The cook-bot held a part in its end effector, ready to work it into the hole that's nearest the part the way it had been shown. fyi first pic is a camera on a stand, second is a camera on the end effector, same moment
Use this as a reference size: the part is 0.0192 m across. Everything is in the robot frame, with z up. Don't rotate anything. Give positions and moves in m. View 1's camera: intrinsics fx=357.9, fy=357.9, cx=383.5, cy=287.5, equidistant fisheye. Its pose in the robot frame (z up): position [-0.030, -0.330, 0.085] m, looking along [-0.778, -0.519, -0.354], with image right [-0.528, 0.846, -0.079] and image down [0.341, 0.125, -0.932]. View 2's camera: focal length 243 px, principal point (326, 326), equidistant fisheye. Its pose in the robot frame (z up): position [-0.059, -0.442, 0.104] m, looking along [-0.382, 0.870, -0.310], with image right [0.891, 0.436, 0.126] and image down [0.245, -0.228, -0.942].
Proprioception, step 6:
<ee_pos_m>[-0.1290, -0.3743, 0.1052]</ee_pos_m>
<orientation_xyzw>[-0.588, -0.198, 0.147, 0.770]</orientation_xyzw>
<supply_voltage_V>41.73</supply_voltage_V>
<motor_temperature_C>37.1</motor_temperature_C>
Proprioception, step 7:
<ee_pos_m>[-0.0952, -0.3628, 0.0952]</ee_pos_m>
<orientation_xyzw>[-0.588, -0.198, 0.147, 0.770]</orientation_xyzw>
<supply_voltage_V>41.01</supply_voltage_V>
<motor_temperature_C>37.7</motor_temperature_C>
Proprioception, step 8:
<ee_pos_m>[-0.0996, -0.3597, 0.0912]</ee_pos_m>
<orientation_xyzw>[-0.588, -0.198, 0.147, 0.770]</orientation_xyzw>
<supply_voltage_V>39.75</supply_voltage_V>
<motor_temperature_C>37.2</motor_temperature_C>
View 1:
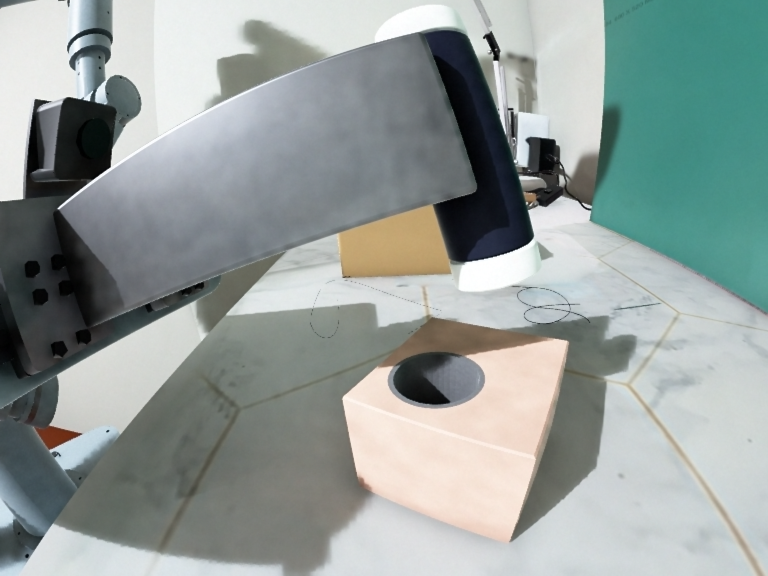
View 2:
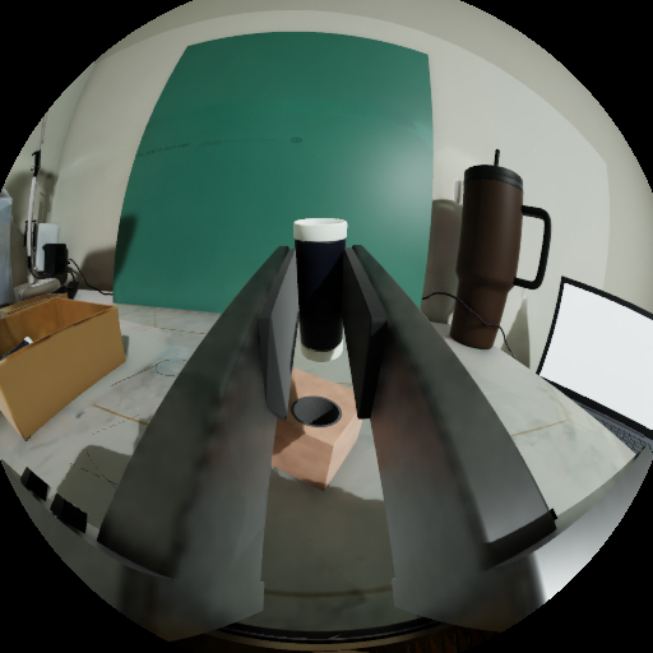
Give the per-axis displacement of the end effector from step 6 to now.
[0.0294, 0.0146, -0.0140]
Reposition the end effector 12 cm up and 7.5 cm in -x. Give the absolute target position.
[-0.1746, -0.3597, 0.2112]
